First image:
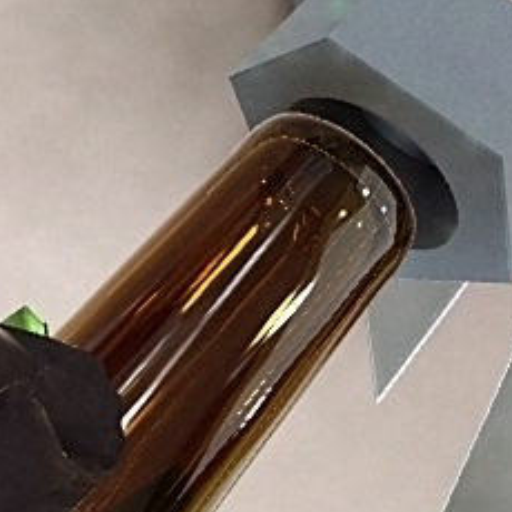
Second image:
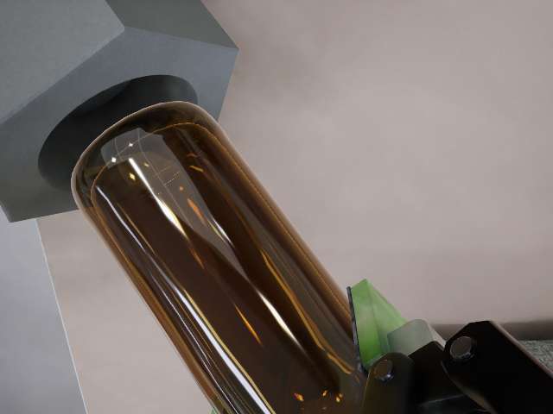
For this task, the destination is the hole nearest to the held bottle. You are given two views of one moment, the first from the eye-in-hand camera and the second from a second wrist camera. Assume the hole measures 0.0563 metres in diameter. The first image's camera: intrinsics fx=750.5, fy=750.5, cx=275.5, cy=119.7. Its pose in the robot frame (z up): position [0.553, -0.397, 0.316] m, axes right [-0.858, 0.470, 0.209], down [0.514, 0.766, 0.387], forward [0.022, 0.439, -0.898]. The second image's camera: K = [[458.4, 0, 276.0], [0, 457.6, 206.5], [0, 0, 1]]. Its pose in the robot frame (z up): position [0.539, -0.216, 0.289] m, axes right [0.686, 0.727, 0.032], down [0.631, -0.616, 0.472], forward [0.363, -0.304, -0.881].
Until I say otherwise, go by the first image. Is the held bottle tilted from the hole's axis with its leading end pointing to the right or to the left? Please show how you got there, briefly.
Leading end at x=340, y=177
50 mm back along its center line: x=223, y=314
If it were straight, that would be at x=228, y=317
The difference has a component of 6.3 px to the left
At about 4.12 px/mm, that's 6.3 / 4.12 = 1.5 mm
Its back end leans asin(1.5 / 50) = 2° that way, so its leading end points to the right
Answer: Right
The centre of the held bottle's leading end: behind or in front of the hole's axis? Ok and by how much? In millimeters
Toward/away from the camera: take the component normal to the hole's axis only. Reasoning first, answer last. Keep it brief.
The first image: leading end at x=340, y=177, hole at x=363, y=177
The second image: leading end at x=138, y=147, hole at x=124, y=137
Let g be the gap along the axis, d the offset away from the first image's camera, and s the offset to the right in the first image
s ≈ -4.8 mm
In the first image it looks 4.0 mm out along the axis: 0.86 g + 0.51 d + 0.01 s = 4.0
In the second image it looks 1.9 mm across the axis (right is positive): 0.92 d + 0.38 s = 1.9
Solving: g = 2.3 mm, d = 4.0 mm
Answer: 4.0 mm behind
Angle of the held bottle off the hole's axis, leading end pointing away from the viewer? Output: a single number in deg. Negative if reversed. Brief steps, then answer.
If it were straight, the held bottle would be seen about 61° from end-on
It's seen about 62° from end-on
Its back end leans 62 - 61 = 1° away from the viewer, so its leading end points toward the viewer
Answer: -1
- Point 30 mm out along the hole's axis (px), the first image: x=300, y=257
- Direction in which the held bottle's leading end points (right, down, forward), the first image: [0.62, -0.64, 0.46]
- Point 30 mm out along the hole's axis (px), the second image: x=173, y=209
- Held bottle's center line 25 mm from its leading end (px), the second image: x=179, y=204
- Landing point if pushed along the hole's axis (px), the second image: x=134, y=142
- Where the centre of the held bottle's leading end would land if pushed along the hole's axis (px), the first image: x=345, y=172
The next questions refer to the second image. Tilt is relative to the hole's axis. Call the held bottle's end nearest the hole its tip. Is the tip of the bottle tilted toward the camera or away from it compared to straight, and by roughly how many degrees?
Toward the camera, 2°
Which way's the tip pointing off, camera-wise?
Toward the camera.
